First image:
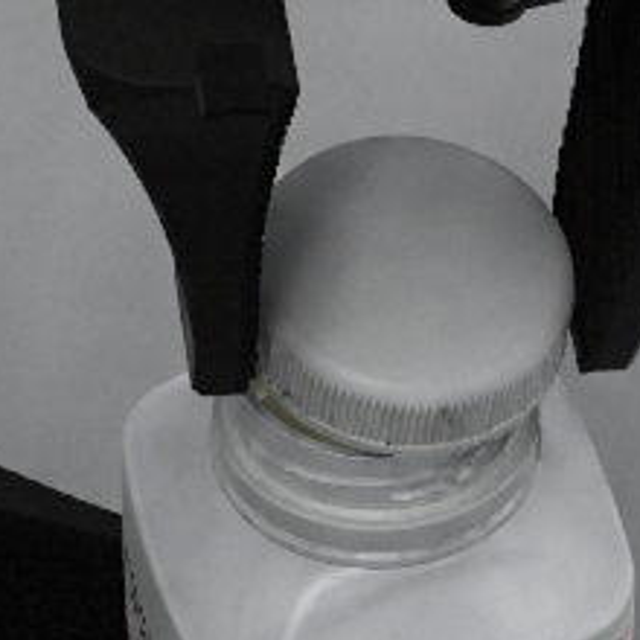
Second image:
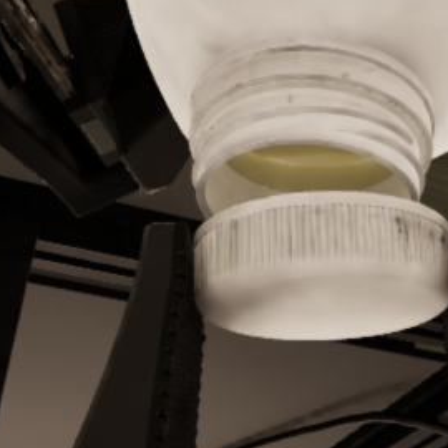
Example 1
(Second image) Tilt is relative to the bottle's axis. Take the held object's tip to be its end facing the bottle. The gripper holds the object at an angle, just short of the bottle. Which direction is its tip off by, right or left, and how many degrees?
Left, 5 degrees

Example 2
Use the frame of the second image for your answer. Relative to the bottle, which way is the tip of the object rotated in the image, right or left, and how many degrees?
Left, 5 degrees

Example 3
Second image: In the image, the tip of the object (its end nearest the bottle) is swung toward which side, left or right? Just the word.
left

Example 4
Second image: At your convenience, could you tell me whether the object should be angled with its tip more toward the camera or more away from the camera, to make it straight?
Away

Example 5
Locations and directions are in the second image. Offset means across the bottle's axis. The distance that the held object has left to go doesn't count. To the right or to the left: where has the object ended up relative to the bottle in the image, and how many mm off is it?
To the right, 3 mm

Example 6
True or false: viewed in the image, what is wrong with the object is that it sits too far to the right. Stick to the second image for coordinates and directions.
True

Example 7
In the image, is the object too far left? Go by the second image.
No
